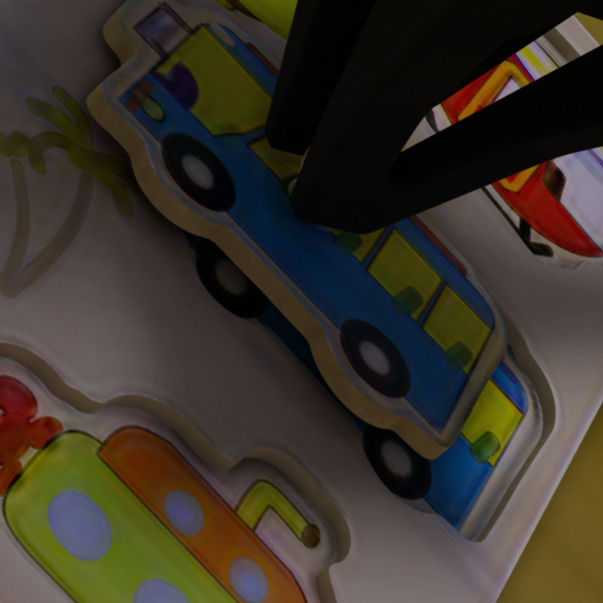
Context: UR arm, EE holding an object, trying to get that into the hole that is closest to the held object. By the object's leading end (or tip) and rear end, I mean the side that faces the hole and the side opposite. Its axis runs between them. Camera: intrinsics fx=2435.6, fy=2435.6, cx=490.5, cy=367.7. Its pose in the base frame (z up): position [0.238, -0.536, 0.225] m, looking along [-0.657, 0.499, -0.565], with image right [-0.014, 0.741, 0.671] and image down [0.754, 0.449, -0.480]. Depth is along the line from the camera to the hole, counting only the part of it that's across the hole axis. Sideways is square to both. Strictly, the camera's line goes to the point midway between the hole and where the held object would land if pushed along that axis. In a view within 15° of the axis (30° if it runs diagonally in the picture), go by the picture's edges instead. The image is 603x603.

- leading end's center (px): (289, 215)
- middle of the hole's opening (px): (351, 287)
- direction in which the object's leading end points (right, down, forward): [-0.69, 0.55, 0.47]
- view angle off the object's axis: 61 deg
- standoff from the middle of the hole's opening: 4.2 mm
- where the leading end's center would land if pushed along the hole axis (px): (271, 230)

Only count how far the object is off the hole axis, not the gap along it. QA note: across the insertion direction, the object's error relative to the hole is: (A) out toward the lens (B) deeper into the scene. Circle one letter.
A

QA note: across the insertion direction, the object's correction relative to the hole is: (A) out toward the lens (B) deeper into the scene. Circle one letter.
B

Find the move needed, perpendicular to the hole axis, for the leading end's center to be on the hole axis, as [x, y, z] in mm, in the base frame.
[1.8, 15.8, 0.0]

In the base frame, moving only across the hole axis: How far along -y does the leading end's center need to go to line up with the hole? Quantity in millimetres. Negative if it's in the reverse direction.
-15.8

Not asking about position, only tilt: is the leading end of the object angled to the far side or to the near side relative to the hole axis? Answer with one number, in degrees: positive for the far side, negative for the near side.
-7

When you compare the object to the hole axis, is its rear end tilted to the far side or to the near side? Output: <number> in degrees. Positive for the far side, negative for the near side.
+7
